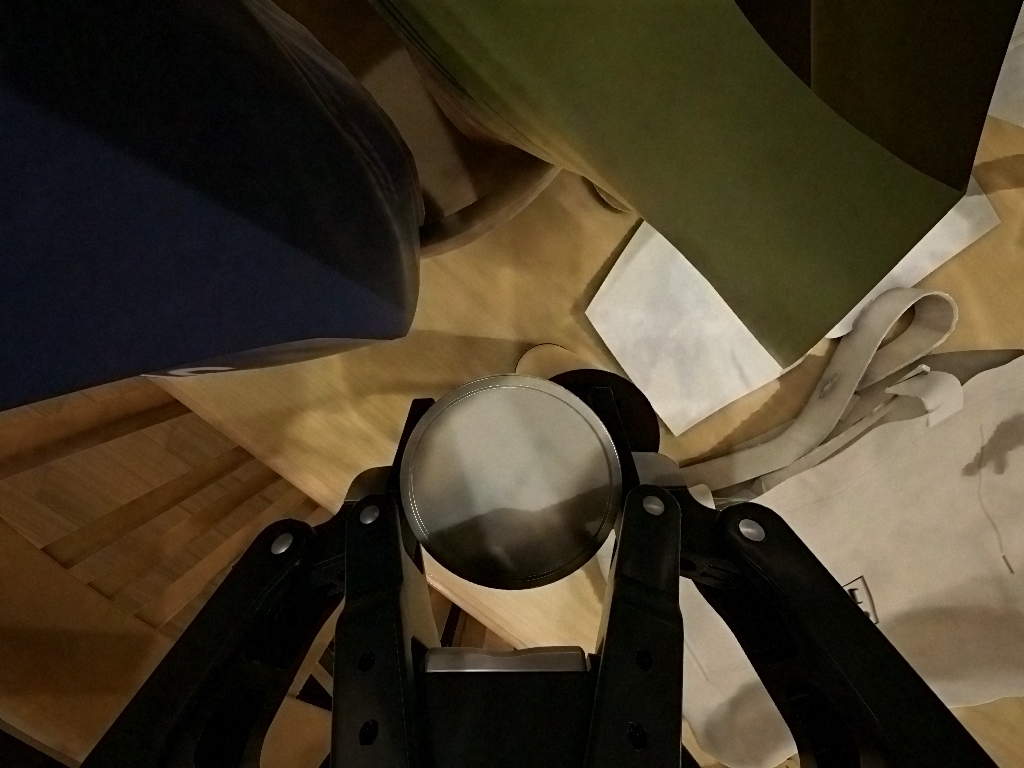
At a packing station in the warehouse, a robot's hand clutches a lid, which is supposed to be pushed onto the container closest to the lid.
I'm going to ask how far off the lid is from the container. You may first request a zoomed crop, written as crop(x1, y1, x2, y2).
crop(240, 120, 770, 650)
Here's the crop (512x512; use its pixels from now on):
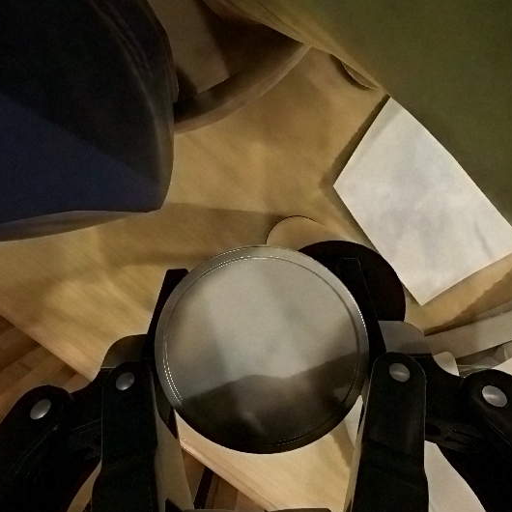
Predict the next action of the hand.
Swing the lid's tail end 4 degrees away from the camera, pivoting on its leading end. Shift the lid 25 mm right and 8 mm away from the camera. Then push it straight on.
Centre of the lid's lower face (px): (261, 344)
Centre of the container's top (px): (333, 311)
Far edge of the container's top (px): (349, 376)
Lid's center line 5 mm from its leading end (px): (260, 351)
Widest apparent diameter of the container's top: 146 px
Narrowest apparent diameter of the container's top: 136 px
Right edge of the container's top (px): (405, 293)
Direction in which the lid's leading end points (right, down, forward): [0.04, -0.10, 0.99]
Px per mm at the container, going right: 2.7
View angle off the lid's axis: 22 degrees
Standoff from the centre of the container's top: 31 mm
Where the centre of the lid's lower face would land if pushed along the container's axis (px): (263, 307)
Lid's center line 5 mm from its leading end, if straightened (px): (261, 352)
